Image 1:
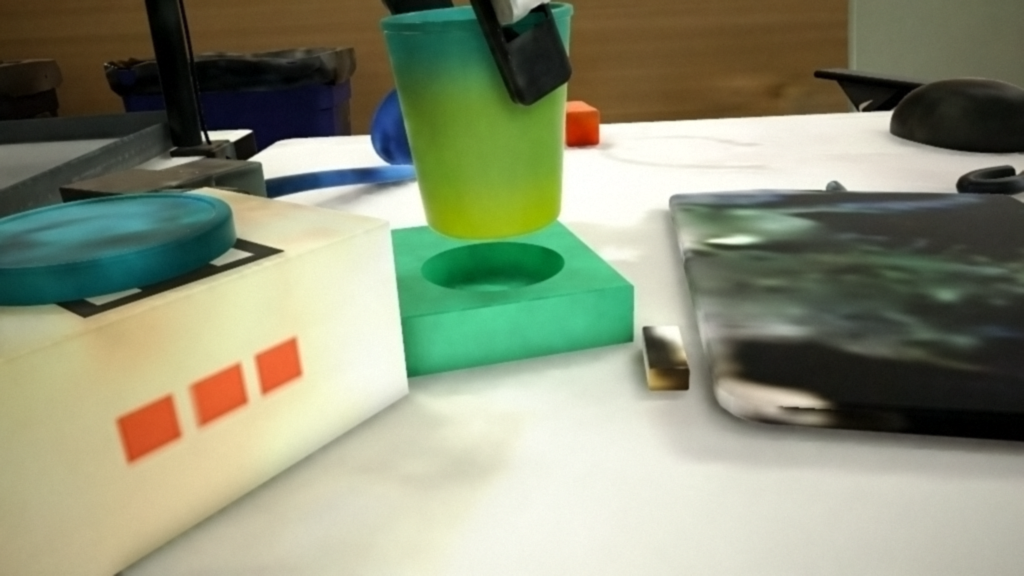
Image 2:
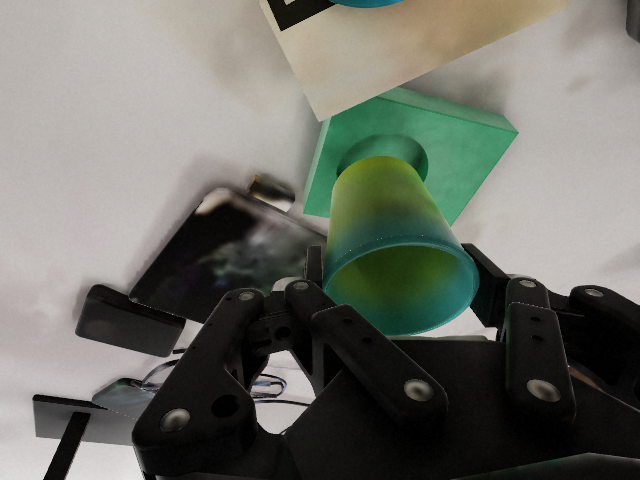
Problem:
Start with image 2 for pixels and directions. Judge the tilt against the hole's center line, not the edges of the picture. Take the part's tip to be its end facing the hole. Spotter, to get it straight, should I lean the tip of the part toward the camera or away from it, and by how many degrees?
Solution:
Toward the camera, 3°
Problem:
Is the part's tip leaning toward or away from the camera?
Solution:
It's leaning away from the camera.
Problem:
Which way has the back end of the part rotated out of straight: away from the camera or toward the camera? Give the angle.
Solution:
Toward the camera, 3°
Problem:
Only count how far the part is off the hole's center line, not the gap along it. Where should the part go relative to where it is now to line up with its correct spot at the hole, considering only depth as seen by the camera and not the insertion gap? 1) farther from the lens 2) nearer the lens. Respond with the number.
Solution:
1
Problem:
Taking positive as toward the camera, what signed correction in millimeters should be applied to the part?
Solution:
-3.8 mm
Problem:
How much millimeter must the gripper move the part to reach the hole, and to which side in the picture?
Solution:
6.1 mm to the right
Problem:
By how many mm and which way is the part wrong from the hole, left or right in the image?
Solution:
6.1 mm left
